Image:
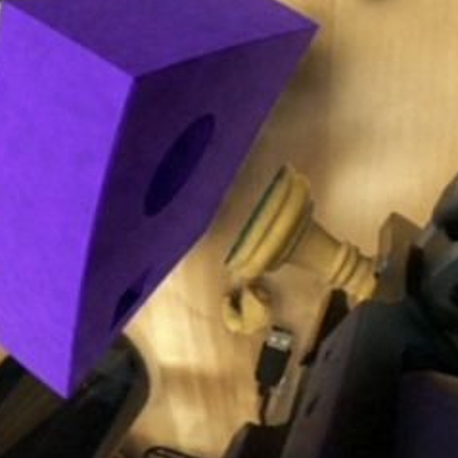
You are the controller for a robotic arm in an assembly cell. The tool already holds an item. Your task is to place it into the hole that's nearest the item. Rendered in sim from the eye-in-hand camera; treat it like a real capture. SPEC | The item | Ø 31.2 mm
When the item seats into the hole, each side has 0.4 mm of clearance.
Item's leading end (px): (253, 213)
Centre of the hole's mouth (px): (180, 165)
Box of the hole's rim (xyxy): [143, 112, 215, 217]
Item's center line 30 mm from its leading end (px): (350, 271)
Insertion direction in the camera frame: [-0.83, -0.55, -0.09]
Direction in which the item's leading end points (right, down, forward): [-0.85, -0.50, -0.17]
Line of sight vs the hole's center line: 74.7 deg

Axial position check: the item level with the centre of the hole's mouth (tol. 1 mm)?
No
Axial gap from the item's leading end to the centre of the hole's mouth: 23.2 mm
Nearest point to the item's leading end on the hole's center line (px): (253, 213)
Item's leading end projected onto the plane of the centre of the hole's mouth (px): (180, 165)

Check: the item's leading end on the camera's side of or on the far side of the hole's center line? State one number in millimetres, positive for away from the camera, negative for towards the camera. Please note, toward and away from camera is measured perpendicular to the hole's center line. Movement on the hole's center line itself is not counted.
+0.2

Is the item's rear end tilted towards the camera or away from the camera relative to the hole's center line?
Away

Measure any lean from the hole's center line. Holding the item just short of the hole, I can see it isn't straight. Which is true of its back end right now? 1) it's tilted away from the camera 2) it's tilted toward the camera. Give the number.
1

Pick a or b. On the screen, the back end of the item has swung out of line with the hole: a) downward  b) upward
b

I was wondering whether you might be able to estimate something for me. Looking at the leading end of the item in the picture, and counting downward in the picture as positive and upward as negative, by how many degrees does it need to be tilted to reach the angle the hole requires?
-2.6°
